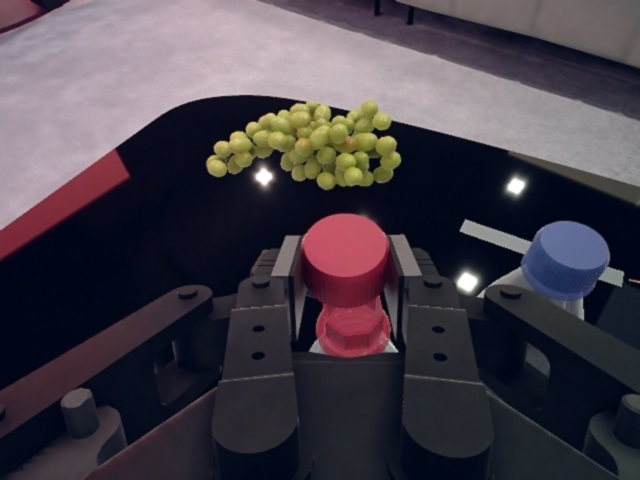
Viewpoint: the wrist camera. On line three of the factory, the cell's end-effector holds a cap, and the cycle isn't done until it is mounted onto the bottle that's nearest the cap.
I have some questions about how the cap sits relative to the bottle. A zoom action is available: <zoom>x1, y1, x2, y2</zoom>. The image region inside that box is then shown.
<zoom>260, 210, 420, 370</zoom>
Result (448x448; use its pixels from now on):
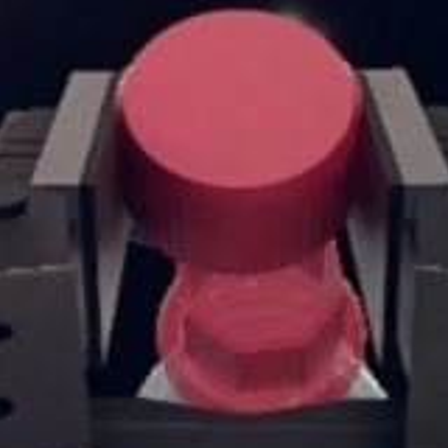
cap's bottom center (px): (238, 173)
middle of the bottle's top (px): (259, 276)
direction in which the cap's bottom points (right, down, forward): [0.05, 0.64, 0.76]
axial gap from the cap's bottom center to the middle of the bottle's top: 24.8 mm
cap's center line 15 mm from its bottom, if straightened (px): (235, 99)
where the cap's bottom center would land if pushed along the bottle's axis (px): (242, 273)
